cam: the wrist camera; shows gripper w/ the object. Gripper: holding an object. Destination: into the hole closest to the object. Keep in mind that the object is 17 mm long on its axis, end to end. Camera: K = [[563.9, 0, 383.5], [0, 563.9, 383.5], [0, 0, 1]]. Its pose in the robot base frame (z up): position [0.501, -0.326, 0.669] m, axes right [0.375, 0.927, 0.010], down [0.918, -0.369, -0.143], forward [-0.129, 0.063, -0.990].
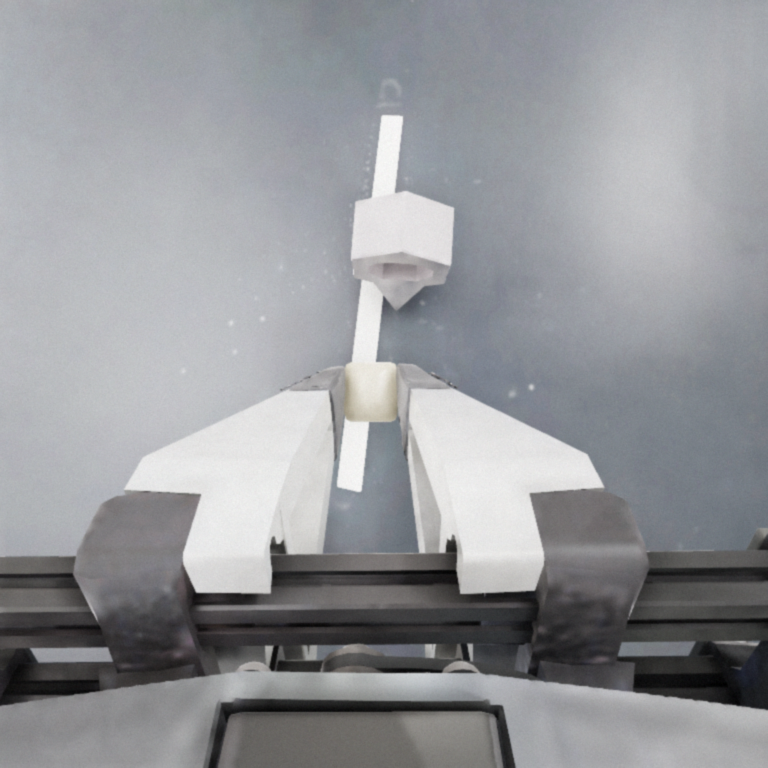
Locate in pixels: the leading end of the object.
[370, 363]
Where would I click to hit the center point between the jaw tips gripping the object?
[370, 374]
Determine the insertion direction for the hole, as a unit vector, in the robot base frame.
[-0.90, 0.44, 0.00]
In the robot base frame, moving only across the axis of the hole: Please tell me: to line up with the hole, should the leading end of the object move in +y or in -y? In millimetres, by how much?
+y, 6.1 mm
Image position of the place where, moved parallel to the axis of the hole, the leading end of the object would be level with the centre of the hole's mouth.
[377, 272]
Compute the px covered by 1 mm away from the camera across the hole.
1.1
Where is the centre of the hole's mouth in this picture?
[400, 272]
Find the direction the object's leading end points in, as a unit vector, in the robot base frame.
[-0.93, 0.37, -0.05]
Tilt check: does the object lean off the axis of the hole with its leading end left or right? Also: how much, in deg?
Left, 4°
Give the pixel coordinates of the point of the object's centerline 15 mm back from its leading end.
[370, 413]
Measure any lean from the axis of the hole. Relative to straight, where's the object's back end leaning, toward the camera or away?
It's leaning toward the camera.
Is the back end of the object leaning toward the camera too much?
Yes
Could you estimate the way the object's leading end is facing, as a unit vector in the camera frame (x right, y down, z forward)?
[-0.01, -0.98, 0.20]
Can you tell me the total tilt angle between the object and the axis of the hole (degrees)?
5°
